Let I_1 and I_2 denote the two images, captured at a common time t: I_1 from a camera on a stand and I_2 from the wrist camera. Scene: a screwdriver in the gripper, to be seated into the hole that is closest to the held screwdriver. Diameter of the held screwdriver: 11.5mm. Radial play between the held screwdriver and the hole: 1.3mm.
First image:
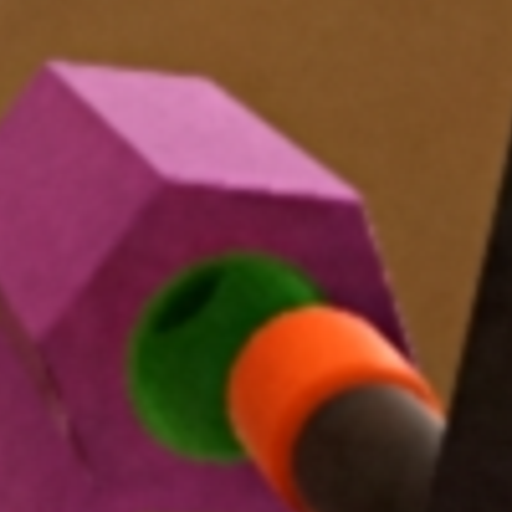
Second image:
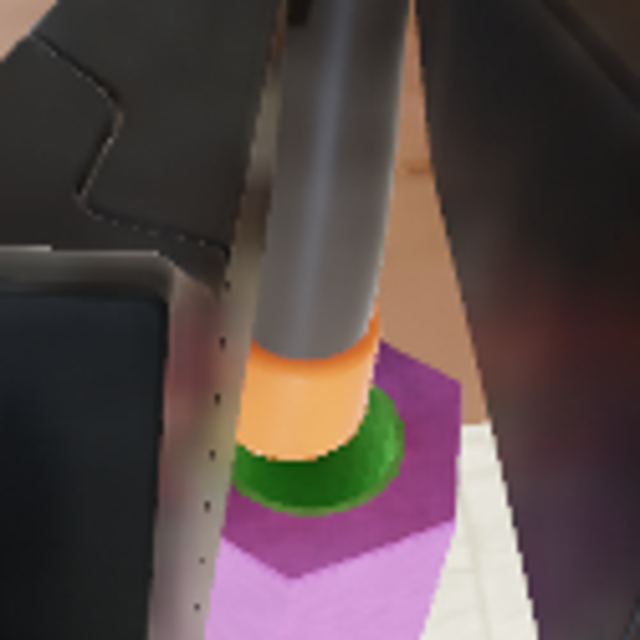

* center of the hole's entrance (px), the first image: (234, 359)
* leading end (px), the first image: (305, 383)
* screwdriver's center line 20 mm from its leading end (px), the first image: (405, 505)
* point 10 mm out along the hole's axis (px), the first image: (278, 409)
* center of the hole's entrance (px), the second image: (309, 437)
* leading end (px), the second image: (289, 409)
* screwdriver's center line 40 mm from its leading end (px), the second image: (340, 31)
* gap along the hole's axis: 6.8 mm
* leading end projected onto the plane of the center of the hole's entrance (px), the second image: (282, 456)
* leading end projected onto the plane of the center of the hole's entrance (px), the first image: (274, 350)

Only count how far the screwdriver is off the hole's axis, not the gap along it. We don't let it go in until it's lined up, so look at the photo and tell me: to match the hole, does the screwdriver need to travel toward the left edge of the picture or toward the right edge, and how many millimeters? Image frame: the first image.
Toward the left edge, 2.9 mm

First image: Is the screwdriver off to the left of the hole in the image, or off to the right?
It's off to the right.
